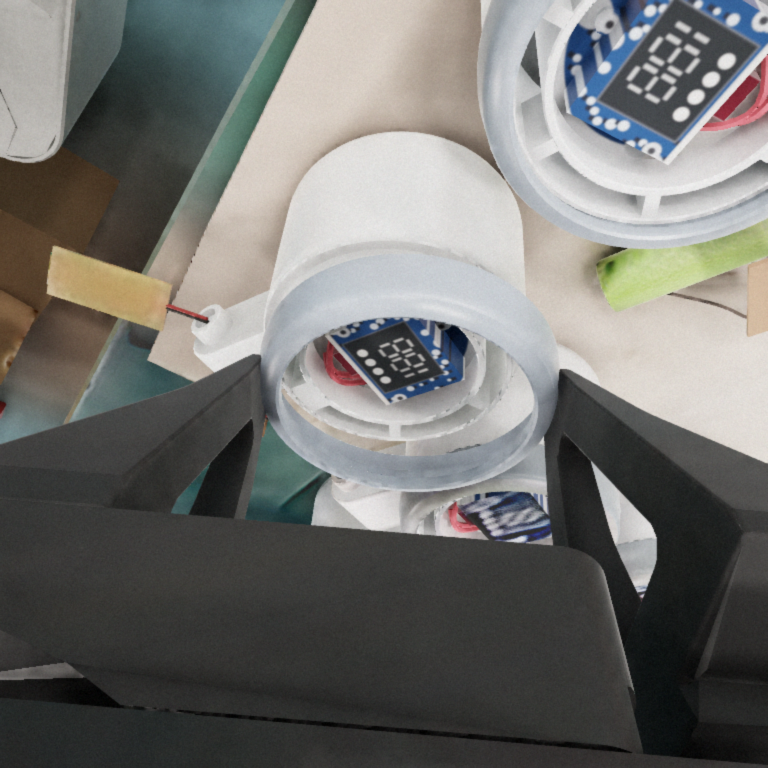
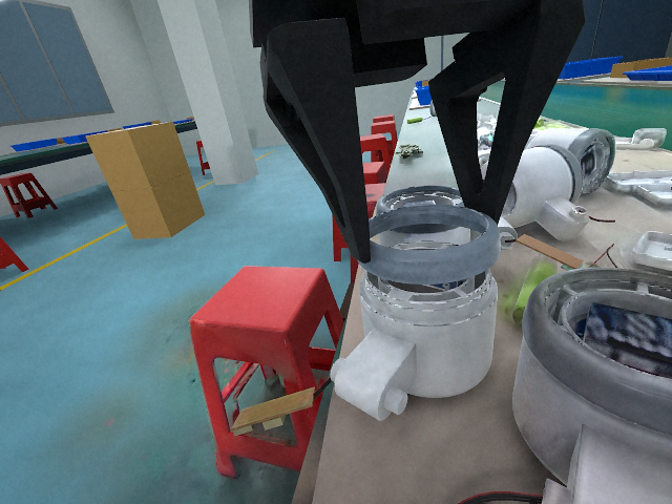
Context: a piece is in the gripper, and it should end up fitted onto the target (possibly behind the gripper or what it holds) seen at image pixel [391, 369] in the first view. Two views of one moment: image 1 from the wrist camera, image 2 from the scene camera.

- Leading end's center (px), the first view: (408, 370)
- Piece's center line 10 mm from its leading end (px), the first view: (405, 407)
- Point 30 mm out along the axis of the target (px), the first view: (380, 486)
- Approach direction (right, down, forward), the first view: [0.07, -0.75, 0.65]
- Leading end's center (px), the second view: (423, 248)
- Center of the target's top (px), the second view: (424, 266)
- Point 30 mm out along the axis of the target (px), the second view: (423, 200)
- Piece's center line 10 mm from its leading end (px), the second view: (423, 227)
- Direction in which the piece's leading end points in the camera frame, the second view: [0.15, 0.89, 0.43]
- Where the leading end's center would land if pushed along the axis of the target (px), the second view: (424, 258)
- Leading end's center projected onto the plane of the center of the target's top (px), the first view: (410, 351)
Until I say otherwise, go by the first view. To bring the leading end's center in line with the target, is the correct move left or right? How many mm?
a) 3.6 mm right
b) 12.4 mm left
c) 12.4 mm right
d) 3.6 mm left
d
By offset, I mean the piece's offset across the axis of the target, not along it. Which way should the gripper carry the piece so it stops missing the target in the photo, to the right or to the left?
It should carry it to the left.
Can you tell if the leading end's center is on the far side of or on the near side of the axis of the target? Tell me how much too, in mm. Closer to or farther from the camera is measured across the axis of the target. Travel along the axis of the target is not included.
Near side, 6.0 mm
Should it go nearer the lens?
No
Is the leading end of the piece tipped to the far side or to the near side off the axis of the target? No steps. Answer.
Far side
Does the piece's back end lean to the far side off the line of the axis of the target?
No
